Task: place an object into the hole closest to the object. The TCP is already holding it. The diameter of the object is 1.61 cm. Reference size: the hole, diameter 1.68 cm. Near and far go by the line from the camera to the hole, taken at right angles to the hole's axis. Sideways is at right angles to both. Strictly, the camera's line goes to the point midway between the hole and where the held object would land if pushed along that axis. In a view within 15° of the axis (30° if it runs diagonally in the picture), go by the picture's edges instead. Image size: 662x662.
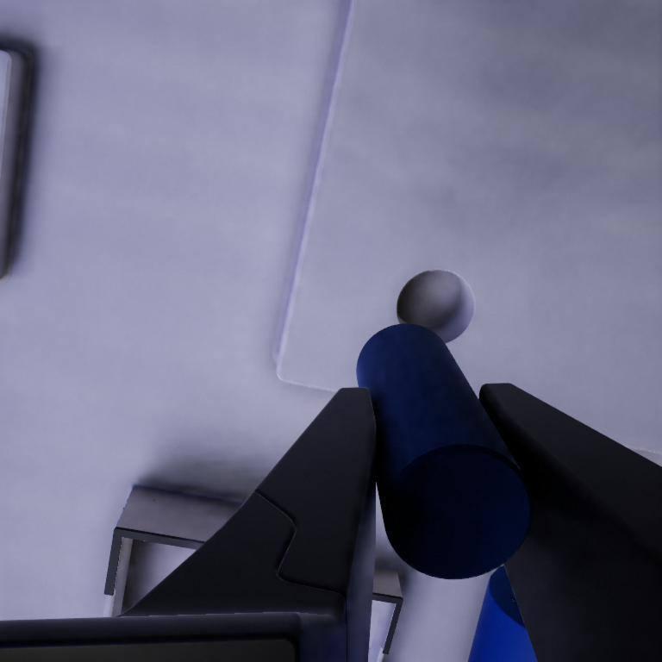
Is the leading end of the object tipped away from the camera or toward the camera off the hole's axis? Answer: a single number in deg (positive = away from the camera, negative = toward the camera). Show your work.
Leading end at (404, 369)
30 mm back along its center line: (431, 442)
If it were straight, that would be at (433, 444)
The difference has a component of 2.8 px toward the camera
At about 7.01 px/mm, that's 2.8 / 7.01 = 0.4 mm
Its tail end leans asin(0.4 / 30) = 1° that way, so its leading end points away from the camera
=> 1
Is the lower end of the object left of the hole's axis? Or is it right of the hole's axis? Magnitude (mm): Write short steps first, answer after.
Leading end at (404, 369), hole at (435, 307)
Gap along the axis ≈ 39.6 mm
Pushed straight in, it lands at (380, 309)
Its miss has a component of 49.4 px left
Scale that way ≈ 4.64 px/mm
Offset = 49.4 / 4.64 = 10.6 mm
=> 10.6 mm left
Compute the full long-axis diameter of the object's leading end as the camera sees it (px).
96
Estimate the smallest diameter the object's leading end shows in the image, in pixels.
90
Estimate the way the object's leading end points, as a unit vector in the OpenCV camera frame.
[-0.03, -0.27, 0.96]
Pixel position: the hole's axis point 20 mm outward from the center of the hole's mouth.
(453, 334)
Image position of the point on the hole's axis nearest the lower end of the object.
(475, 367)
